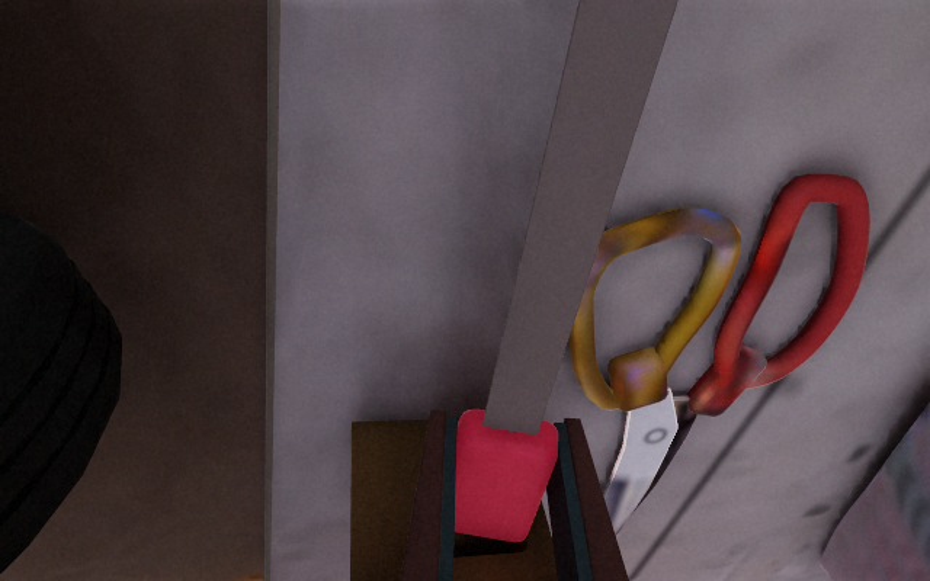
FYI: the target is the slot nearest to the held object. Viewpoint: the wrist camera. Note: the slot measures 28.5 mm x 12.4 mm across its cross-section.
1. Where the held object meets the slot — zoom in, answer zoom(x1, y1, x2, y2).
zoom(260, 171, 670, 581)
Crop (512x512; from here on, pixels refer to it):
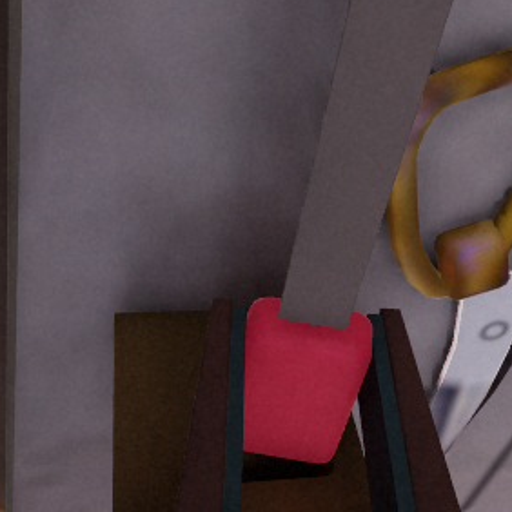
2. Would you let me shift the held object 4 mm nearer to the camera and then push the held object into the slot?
Not yet. Tilt the held object's tail end 8° further from the camera, pivoting on its leading end. Roll it 15° anticlockwise, as seen from its tail end. Then make that move, and slide it straight in.
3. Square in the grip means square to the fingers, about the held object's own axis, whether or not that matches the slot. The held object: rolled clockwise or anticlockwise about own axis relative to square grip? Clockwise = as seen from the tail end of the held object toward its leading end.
Clockwise
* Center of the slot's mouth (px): (278, 456)
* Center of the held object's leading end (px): (281, 440)
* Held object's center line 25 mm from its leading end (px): (292, 396)
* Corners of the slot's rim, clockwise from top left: (221, 438), (326, 431), (336, 475), (226, 483)
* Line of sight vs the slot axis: 31°
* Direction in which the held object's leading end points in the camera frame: [-0.08, 0.70, 0.71]
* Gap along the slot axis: 1 mm
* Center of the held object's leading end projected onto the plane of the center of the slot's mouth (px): (280, 443)
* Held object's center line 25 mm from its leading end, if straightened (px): (296, 383)
